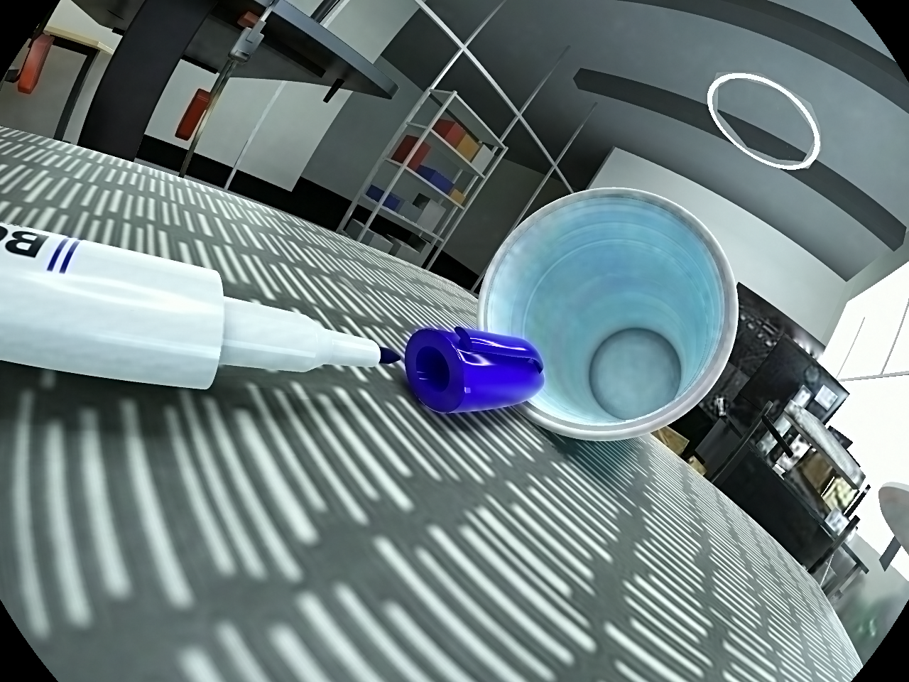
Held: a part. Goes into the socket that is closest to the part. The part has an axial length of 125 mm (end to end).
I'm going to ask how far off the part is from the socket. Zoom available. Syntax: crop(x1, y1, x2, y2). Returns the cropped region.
crop(250, 240, 490, 480)
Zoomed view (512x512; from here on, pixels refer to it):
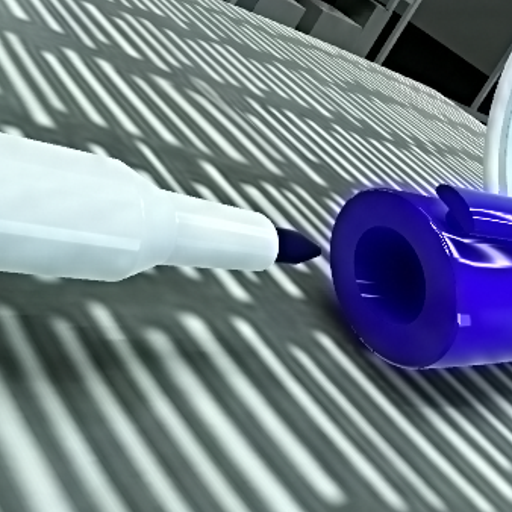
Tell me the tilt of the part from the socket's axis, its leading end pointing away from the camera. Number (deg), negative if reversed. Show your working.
If it were straight, the part would be seen about 47° from end-on
It's seen about 45° from end-on
Its rear end leans 47 - 45 = 2° nearer to the camera, so its leading end points further from the camera
Answer: 2
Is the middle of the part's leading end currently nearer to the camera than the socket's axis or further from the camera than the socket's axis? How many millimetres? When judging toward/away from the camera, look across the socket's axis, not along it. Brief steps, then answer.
Leading end at (320, 251), socket at (389, 275)
Gap along the axis ≈ 13.2 mm
Pushed straight in, it lands at (411, 260)
Its miss has a component of 20.7 px nearer to the camera
Scale that way ≈ 6.99 px/mm
Offset = 20.7 / 6.99 = 3.0 mm
Answer: 3.0 mm nearer
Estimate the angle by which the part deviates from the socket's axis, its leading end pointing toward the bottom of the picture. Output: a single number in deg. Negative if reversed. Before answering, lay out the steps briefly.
Leading end at (320, 251)
30 mm back along its center line: (19, 204)
If it were straight, that would be at (12, 214)
The difference has a component of 10.9 px toward the top of the picture
At about 14.46 px/mm, that's 10.9 / 14.46 = 0.8 mm
Its rear end leans asin(0.8 / 30) = 2° that way, so its leading end points toward the bottom of the picture
Answer: 2
